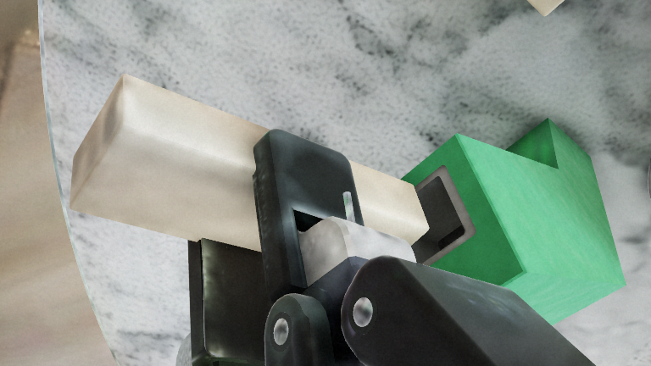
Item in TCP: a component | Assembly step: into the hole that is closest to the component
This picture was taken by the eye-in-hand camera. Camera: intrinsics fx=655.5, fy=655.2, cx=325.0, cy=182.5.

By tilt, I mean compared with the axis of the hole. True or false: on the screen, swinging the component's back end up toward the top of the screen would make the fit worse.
True
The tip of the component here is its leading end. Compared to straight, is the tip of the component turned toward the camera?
Yes
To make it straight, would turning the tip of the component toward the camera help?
No
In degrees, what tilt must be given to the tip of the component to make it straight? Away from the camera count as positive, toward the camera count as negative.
+9°
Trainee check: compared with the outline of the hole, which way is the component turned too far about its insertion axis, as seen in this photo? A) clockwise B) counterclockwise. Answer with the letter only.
B
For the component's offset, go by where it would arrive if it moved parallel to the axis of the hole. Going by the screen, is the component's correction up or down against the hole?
The correction is up on the screen.
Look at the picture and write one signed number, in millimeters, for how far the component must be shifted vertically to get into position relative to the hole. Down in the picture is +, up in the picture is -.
-2.0 mm
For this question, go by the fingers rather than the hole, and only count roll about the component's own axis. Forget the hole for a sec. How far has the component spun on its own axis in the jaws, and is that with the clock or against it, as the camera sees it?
5 degrees against the clock
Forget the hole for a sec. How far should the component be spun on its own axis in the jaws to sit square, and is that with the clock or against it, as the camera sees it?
5 degrees with the clock
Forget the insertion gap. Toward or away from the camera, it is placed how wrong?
Too far away from the camera
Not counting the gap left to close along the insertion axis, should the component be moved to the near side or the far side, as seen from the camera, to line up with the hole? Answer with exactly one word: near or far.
near
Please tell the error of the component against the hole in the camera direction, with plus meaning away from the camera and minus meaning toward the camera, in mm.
+0.6 mm
